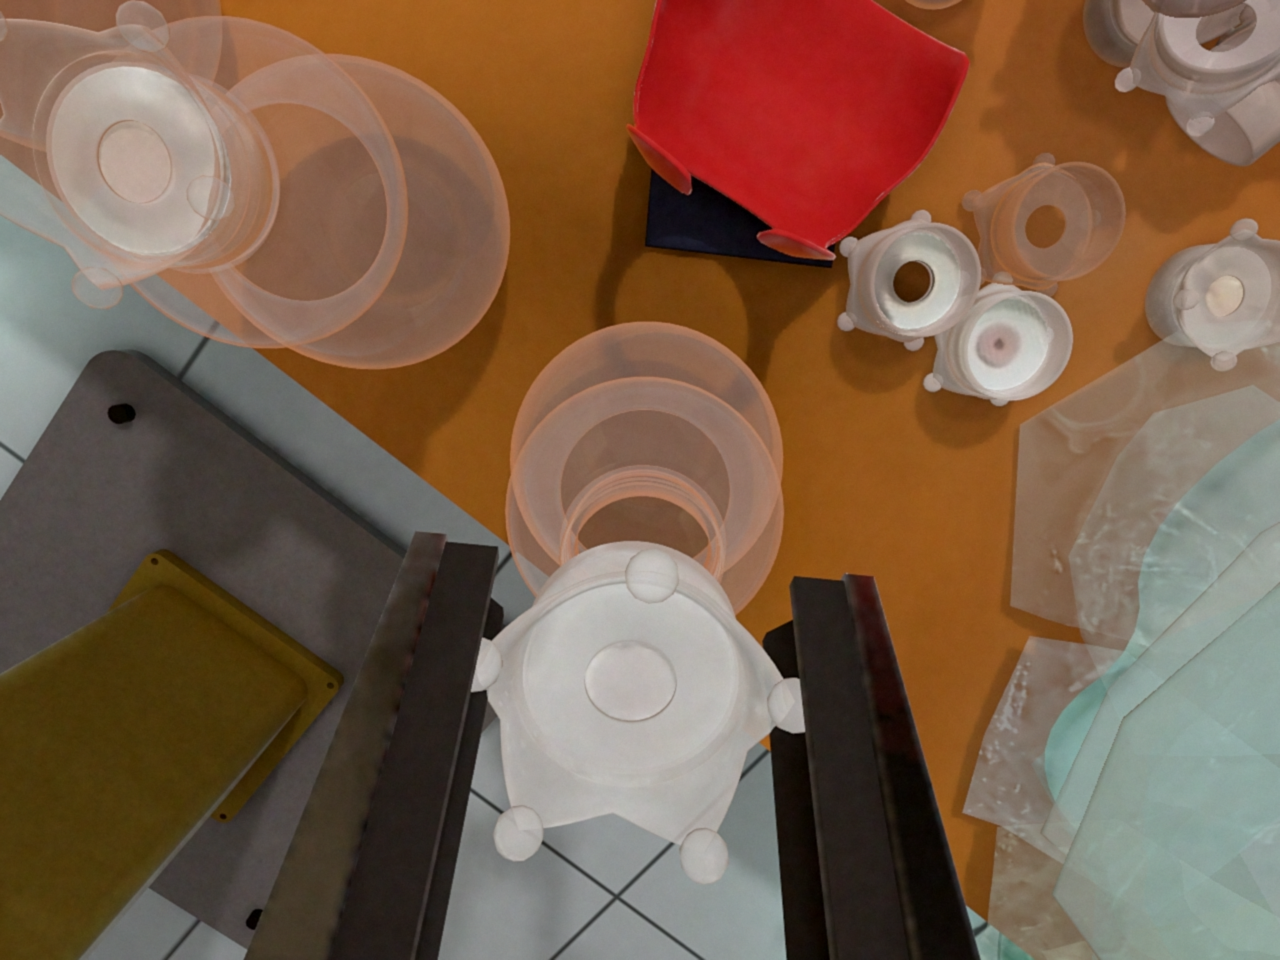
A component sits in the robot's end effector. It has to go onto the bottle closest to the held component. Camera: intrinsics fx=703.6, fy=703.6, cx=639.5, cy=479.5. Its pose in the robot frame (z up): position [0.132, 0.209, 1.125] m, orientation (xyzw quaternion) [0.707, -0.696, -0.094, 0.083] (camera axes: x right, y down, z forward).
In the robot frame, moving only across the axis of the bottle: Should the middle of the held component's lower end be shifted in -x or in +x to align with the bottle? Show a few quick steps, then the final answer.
Move right ≈ 1.0 mm, along [-0.04, -1.00, 0.00]
Move away from the camera ≈ -2.7 mm, along [-1.00, 0.04, 0.00]
x: 1.0 × -0.04 + -2.7 × -1.0 = 2.7 mm
Final answer: +x

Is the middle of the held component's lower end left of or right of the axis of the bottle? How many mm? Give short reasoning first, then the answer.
Leading end at [632, 641], bottle at [641, 564]
Gap along the axis ≈ 31.7 mm
Pushed straight on, it lands at [636, 575]
Its miss has a component of 4.3 px left
Scale that way ≈ 4.42 px/mm
Offset = 4.3 / 4.42 = 1.0 mm
Final answer: Left, 1.0 mm

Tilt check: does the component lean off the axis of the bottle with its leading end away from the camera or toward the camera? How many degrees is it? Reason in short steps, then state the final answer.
If it were straight, the component would be seen about 27° from end-on
It's seen about 26° from end-on
Its tail end leans 27 - 26 = 1° toward the camera, so its leading end points away from the camera
Final answer: Away, 1 degree

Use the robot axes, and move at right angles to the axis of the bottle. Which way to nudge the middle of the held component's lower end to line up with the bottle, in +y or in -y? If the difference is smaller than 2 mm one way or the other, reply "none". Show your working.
Move right ≈ 1.0 mm, along [-0.04, -1.00, 0.00]
Move away from the camera ≈ -2.7 mm, along [-1.00, 0.04, 0.00]
y: 1.0 × -1.0 + -2.7 × 0.04 = -1.1 mm
Final answer: none

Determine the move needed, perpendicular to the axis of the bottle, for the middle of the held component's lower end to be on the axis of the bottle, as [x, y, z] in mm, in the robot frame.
[2.7, -1.1, 0.0]

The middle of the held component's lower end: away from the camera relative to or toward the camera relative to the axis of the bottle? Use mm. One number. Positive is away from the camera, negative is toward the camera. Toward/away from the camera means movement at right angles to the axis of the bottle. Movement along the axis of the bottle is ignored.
2.7

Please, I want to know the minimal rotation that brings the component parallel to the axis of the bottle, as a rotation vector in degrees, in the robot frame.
[-1, -1, 0]

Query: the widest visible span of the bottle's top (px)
162 px

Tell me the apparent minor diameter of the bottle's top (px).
150 px

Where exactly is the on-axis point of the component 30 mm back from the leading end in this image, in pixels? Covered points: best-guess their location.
[628, 737]

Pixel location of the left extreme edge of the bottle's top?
[559, 560]

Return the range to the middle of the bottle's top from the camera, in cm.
16.0 cm

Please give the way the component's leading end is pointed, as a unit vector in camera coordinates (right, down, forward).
[0.01, -0.23, 0.97]

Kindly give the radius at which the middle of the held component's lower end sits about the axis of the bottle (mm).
2.9 mm
